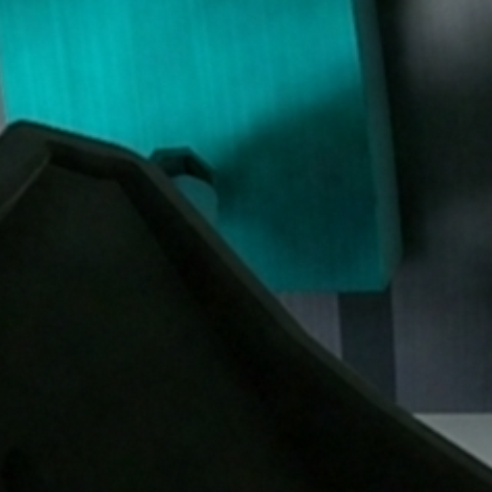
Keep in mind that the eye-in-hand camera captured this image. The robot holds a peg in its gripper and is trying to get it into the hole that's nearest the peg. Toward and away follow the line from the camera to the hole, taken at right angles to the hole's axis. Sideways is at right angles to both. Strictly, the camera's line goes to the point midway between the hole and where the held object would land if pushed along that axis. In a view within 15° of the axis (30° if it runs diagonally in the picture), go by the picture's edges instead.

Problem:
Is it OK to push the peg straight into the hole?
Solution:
No. Move the peg 2.4 mm up in the image and 2.5 mm away from the camera. Then guide it straight in.
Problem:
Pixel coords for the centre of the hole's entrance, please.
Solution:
(177, 191)
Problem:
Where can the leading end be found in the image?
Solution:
(199, 200)
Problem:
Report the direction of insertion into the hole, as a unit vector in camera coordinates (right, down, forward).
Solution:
[0.50, -0.13, 0.86]
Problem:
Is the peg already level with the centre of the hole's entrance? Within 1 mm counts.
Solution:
yes
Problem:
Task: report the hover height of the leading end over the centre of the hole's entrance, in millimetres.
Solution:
0.6 mm
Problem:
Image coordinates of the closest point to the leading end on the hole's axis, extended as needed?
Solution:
(175, 192)
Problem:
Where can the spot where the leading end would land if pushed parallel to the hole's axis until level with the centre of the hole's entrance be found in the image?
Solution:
(201, 198)
